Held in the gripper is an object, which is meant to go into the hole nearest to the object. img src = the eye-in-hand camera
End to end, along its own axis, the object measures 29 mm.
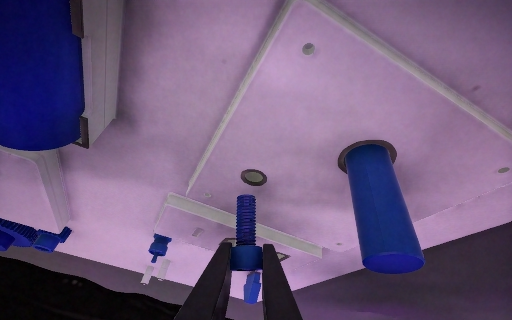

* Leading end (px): (246, 197)
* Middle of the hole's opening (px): (253, 177)
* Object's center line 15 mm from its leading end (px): (246, 233)
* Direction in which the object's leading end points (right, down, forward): [-0.03, -0.89, 0.46]
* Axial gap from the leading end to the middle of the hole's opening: 13.0 mm
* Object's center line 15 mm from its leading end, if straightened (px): (240, 229)
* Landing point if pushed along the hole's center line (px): (250, 174)
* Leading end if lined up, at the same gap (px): (249, 201)
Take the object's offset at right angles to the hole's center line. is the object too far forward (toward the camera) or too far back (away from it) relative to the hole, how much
too far forward, 2.4 mm
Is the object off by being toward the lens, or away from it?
Toward the lens, 2.4 mm.
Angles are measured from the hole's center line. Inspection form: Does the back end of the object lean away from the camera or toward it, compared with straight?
The back end leans 13.9° away from the camera.
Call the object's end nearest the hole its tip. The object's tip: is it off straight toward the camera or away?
Toward, by 13.9°.
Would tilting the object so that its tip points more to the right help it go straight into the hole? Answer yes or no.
yes
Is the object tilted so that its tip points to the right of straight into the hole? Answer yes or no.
no
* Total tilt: 17.1 deg
